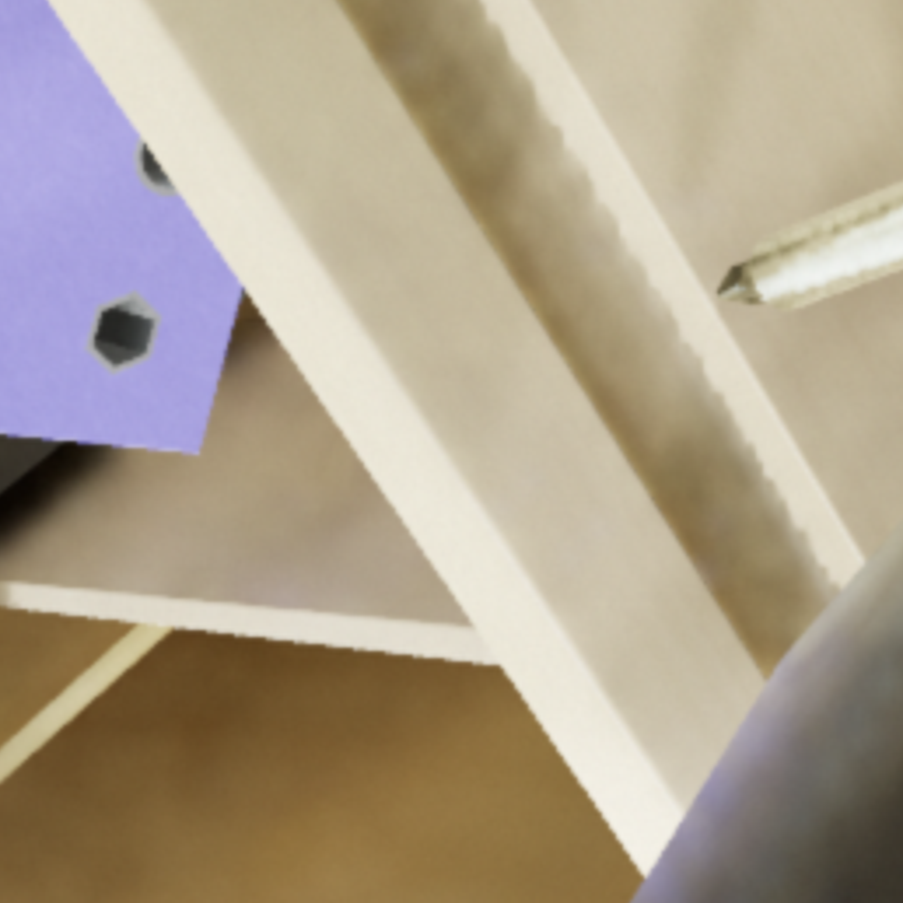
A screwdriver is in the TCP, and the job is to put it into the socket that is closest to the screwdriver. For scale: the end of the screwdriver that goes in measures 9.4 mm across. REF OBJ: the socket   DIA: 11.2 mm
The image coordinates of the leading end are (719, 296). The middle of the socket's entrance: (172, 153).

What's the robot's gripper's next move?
Swing the screwdriver's back end 22 deg down in the image and 10 deg farther from the camera, pivoting on its leading end. Move the screwdriver 5 mm up in the image and 6 mm farther from the camera. Then slide it straight in.
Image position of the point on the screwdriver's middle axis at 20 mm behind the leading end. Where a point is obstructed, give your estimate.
(827, 253)
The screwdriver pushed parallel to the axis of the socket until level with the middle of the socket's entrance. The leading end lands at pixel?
(129, 177)
